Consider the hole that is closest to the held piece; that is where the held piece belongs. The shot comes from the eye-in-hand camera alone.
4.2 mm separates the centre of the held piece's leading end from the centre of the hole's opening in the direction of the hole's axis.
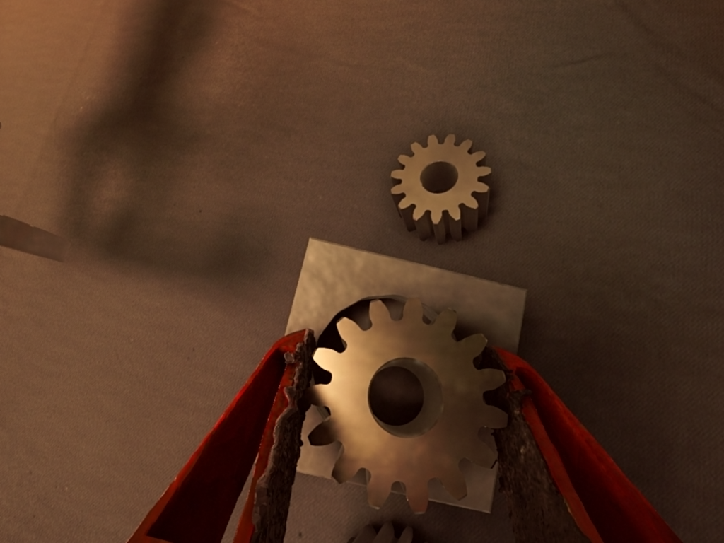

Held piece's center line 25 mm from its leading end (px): (406, 396)
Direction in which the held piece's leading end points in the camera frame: [-0.01, 0.30, 0.96]
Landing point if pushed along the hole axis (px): (392, 392)
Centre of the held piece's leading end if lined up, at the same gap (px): (390, 374)
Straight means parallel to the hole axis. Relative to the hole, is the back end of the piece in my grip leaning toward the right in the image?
No
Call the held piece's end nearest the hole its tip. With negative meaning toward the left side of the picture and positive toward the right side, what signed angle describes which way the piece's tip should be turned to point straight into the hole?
-4°
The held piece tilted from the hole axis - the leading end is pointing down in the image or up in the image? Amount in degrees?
Down, 10°
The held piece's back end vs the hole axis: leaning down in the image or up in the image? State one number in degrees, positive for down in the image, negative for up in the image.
-10
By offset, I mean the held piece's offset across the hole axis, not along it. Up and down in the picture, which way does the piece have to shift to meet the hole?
Up
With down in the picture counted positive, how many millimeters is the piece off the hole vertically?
5.4 mm
